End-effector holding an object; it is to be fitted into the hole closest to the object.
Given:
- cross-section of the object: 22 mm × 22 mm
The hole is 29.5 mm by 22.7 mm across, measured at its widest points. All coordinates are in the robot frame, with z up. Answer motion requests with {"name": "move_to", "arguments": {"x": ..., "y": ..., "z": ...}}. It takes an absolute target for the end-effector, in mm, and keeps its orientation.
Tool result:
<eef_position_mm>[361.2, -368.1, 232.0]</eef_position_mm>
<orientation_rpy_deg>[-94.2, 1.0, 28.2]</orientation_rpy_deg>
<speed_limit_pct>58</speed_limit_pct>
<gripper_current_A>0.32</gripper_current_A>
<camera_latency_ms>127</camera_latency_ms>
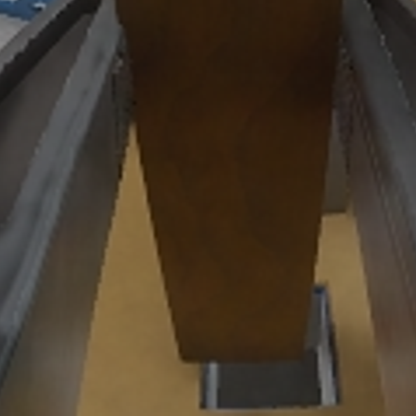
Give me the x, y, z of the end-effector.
[361.2, -368.1, 232.0]

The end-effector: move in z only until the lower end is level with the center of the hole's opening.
{"name": "move_to", "arguments": {"x": 361.2, "y": -368.1, "z": 228.8}}
